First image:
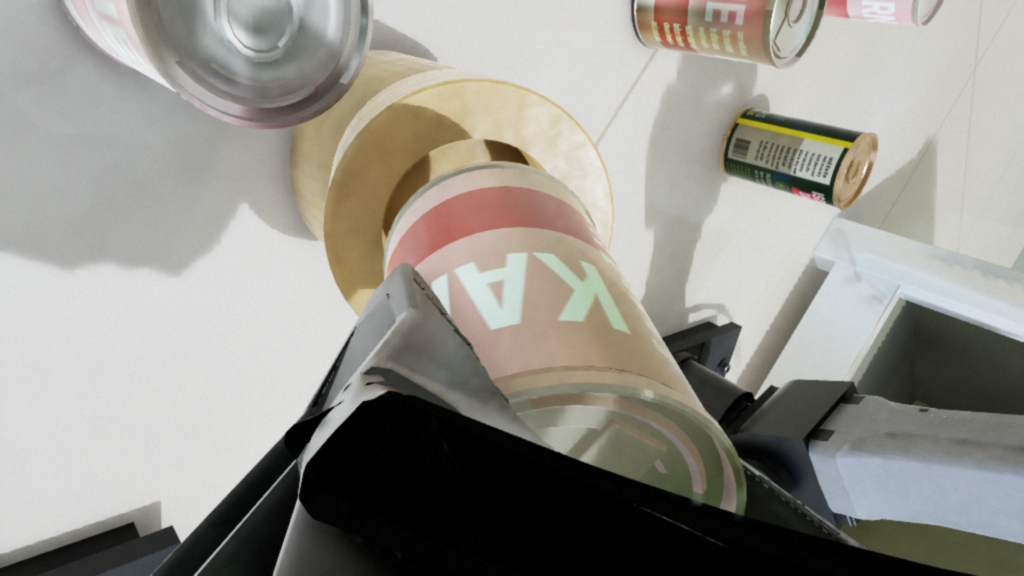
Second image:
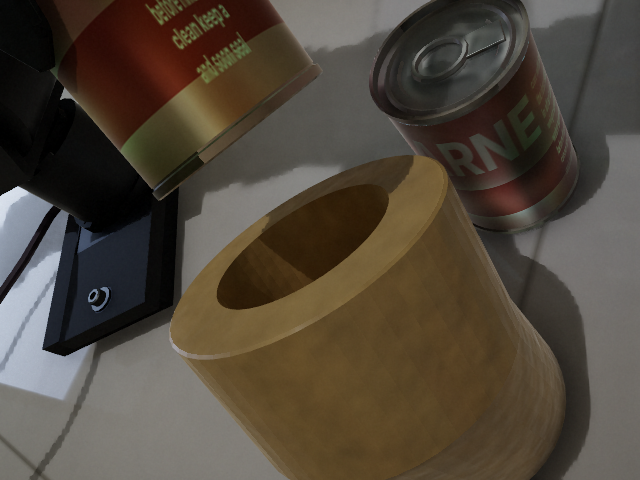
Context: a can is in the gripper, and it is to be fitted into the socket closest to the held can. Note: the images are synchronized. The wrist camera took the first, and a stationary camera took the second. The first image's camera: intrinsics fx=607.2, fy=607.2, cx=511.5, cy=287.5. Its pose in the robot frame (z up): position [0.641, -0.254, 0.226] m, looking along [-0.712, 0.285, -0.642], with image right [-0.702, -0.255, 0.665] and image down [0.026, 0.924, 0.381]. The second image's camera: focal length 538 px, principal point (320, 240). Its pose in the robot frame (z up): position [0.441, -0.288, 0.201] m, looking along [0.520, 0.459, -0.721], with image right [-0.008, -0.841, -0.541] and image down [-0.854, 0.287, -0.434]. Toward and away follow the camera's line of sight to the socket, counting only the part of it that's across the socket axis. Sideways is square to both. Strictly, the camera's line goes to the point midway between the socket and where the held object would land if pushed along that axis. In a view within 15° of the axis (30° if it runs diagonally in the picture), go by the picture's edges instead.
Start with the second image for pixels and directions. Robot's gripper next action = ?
Tilt the can's back end 5° to the right and 7° toward the viewer, pivoting on its leading end. Move the can 2.3 mm to the left and 1.0 mm toward the viewer. Then slide it straight in.
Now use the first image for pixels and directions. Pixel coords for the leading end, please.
(493, 265)
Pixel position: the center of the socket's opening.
(476, 233)
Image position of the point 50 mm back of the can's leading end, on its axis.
(522, 393)
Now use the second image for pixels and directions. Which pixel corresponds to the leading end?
(241, 136)
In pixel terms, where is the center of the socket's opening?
(299, 241)
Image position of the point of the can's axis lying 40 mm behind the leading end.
(136, 3)
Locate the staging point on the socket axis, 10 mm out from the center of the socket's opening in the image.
(280, 212)
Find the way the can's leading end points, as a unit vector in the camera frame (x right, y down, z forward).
[0.60, 0.76, 0.24]
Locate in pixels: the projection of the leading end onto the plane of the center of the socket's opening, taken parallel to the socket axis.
(306, 235)
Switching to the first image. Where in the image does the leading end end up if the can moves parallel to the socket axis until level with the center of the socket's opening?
(471, 227)
